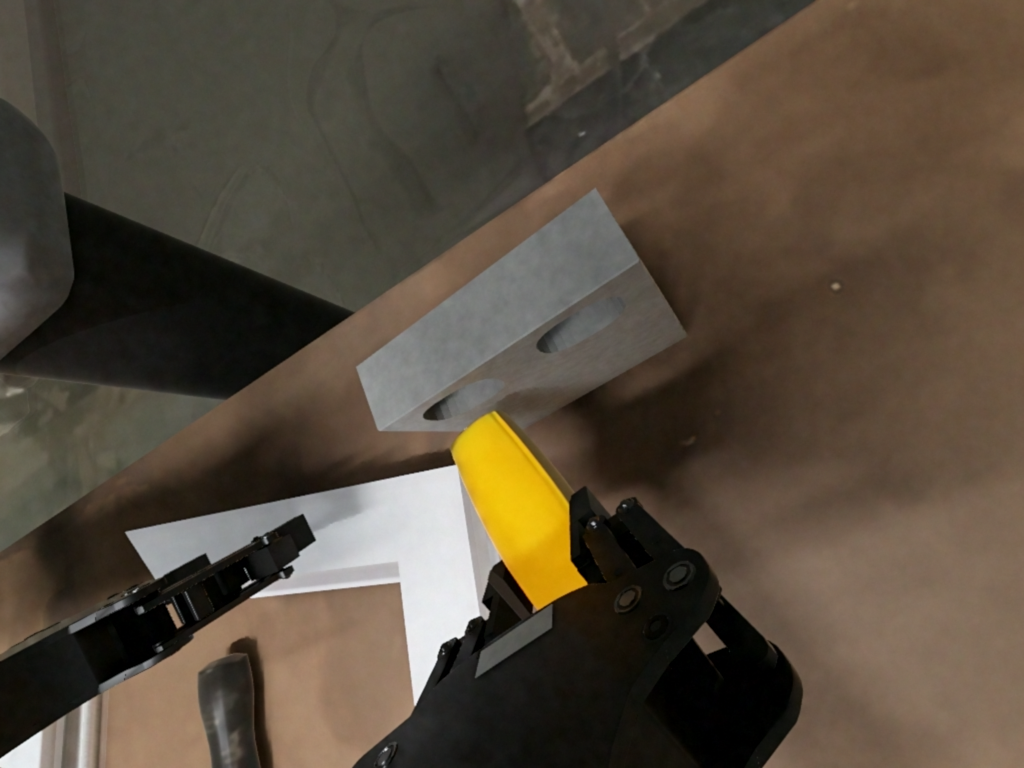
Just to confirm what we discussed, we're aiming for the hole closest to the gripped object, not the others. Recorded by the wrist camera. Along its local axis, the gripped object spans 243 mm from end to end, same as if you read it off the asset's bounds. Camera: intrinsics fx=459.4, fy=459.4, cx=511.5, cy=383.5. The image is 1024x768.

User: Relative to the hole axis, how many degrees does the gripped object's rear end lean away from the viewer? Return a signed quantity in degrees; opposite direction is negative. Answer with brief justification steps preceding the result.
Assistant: If it were straight, the gripped object would be seen about 76° from end-on
It's seen about 67° from end-on
Its rear end leans 76 - 67 = 9° toward the viewer, so its leading end points away from the viewer
So: -9
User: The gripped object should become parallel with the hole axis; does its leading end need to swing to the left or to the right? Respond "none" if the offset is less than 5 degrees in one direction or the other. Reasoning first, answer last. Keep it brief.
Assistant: Leading end at (474, 426)
50 mm back along its center line: (549, 542)
If it were straight, that would be at (529, 555)
The difference has a component of 23.8 px to the right
At about 2.95 px/mm, that's 23.8 / 2.95 = 8.1 mm
Its rear end leans asin(8.1 / 50) = 9° that way, so its leading end points to the left
So: right
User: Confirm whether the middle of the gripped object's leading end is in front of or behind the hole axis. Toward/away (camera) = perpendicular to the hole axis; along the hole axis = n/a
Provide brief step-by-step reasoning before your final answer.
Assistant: Leading end at (474, 426), hole at (464, 400)
Gap along the axis ≈ 9.4 mm
Pushed straight in, it lands at (465, 404)
Its miss has a component of 4.3 px away from the viewer
Scale that way ≈ 0.8 px/mm
Offset = 4.3 / 0.8 = 5.4 mm
So: behind
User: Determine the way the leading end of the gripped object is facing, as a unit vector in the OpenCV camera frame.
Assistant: [-0.53, -0.74, 0.41]
